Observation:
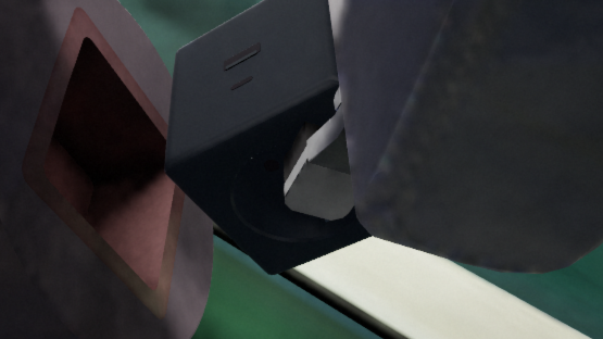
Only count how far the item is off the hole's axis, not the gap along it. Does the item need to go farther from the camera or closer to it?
Closer to the camera, by 21.6 mm.
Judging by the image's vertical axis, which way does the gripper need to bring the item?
Up
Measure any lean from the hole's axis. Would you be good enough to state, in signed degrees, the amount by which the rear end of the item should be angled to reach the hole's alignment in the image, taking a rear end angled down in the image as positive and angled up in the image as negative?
+9°
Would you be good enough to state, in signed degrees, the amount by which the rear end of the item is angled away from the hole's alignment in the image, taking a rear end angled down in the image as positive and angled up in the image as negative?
-9°
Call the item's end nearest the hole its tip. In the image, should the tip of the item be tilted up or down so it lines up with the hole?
up
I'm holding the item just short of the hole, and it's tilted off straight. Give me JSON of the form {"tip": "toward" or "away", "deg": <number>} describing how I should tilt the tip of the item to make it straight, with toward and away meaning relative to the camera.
{"tip": "toward", "deg": 2}
